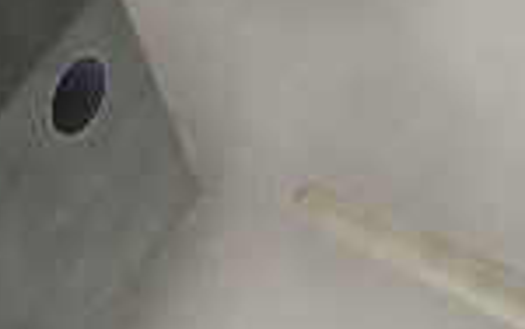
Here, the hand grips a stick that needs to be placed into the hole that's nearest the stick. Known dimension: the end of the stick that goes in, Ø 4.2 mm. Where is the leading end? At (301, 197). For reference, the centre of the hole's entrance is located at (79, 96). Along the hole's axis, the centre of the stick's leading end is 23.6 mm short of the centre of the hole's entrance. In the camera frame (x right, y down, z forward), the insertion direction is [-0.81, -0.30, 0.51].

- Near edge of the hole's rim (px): (56, 86)
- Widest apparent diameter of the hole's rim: 85 px
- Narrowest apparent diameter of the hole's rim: 48 px
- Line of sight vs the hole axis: 55.6°
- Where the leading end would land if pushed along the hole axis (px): (112, 117)

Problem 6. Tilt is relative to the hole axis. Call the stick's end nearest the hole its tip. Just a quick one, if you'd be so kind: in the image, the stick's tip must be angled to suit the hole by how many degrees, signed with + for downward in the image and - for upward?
+2.2°

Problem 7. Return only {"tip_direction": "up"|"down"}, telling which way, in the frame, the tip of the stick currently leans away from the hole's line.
{"tip_direction": "up"}

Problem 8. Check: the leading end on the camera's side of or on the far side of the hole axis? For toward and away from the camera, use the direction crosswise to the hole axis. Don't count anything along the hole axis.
Far side

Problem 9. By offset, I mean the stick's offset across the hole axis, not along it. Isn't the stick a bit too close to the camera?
No

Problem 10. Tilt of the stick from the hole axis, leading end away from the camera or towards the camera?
Away

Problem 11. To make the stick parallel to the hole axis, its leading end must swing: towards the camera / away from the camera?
Towards
